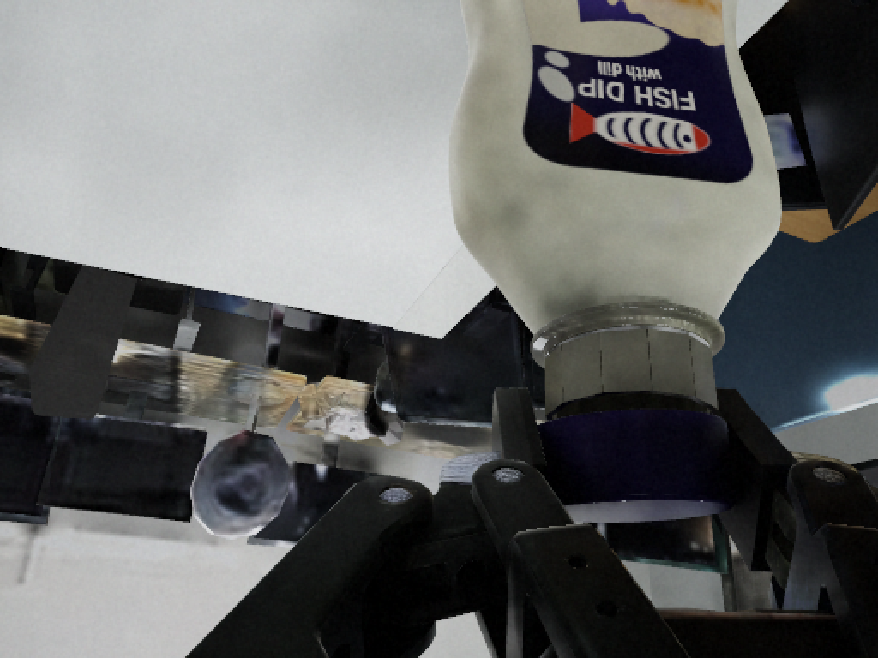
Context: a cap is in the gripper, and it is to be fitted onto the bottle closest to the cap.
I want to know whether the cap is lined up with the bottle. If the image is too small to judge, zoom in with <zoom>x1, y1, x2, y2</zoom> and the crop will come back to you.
<zoom>478, 250, 878, 650</zoom>
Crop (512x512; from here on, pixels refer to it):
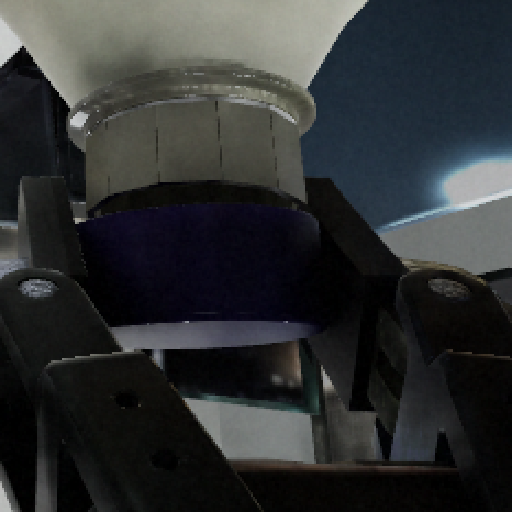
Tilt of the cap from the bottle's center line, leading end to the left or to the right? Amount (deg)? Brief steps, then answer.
Leading end at x=184, y=230
10 mm back along its center line: x=189, y=292
If it were straight, that would be at x=187, y=291
The difference has a component of 1.4 px to the right
At about 6.49 px/mm, that's 1.4 / 6.49 = 0.2 mm
Its back end leans asin(0.2 / 10) = 1° that way, so its leading end points to the left
So: 1 deg left
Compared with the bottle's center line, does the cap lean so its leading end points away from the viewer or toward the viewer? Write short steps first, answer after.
If it were straight, the cap would be seen about 73° from end-on
It's seen about 78° from end-on
Its back end leans 78 - 73 = 5° away from the viewer, so its leading end points toward the viewer
So: toward
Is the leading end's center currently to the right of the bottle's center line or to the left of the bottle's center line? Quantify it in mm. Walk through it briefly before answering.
Leading end at x=184, y=230, bottle at x=194, y=217
Gap along the axis ≈ 2.3 mm
Pushed straight on, it lands at x=183, y=217
Its miss has a component of 11.3 px to the left
Scale that way ≈ 6.3 px/mm
Offset = 11.3 / 6.3 = 1.8 mm
So: 1.8 mm left
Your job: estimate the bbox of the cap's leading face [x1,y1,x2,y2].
[58, 199, 318, 254]
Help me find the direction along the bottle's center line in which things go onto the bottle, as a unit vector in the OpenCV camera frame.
[0.05, -0.91, 0.42]
